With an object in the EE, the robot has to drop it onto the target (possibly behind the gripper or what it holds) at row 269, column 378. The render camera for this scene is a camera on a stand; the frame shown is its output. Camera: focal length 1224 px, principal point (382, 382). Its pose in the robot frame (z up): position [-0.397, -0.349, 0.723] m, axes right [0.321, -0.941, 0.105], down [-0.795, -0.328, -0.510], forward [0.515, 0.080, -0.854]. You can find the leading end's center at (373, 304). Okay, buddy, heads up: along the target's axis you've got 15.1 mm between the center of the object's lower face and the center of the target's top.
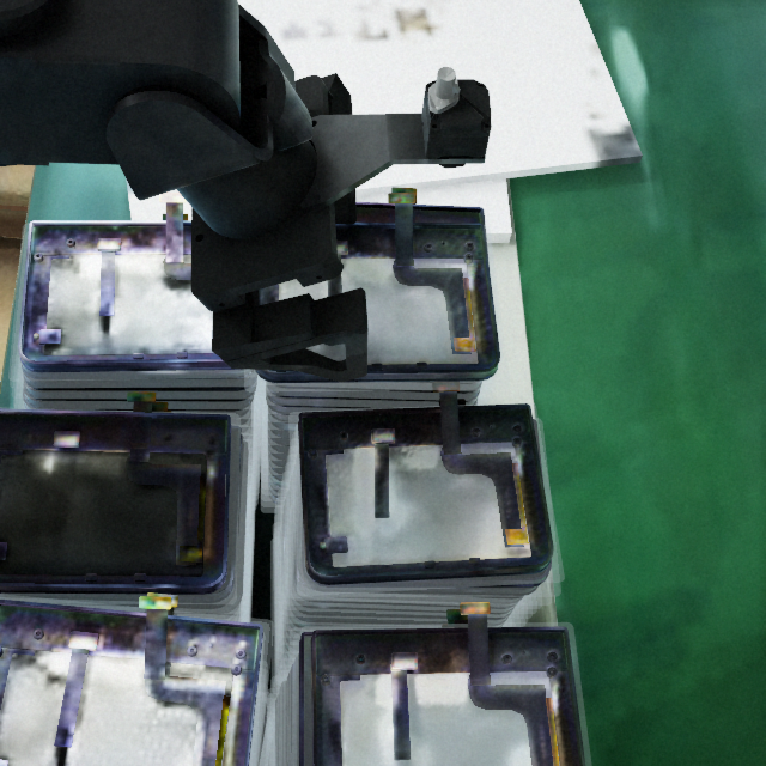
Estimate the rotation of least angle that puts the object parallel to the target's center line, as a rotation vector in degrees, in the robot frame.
[0, 1, 0]
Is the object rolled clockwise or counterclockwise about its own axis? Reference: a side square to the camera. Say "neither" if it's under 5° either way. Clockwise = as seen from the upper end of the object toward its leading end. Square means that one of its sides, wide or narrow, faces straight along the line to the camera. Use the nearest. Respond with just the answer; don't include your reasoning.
counterclockwise
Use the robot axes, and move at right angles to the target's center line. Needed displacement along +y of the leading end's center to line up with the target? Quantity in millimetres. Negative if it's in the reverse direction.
6.8
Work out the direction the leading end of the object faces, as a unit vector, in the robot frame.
[0.02, 0.00, -1.00]
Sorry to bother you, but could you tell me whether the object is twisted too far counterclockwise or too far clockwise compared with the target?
Counterclockwise
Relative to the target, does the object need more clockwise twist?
Yes.
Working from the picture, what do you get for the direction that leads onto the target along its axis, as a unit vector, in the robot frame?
[0.00, 0.00, -1.00]
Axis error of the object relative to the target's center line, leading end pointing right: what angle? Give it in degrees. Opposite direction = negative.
1
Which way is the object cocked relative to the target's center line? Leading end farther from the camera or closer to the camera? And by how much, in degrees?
1° farther
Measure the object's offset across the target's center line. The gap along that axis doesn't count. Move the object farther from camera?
Yes
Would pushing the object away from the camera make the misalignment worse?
No
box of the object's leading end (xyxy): [242, 223, 510, 392]
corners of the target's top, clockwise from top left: (265, 197), (484, 206), (497, 345), (262, 337)
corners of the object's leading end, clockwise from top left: (242, 223), (489, 224), (510, 389), (244, 392)
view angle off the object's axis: 34°
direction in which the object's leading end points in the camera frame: [-0.09, 0.49, 0.87]
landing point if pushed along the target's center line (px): (370, 321)
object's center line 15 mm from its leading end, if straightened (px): (376, 287)
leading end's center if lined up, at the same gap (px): (381, 252)
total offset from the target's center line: 33.7 mm
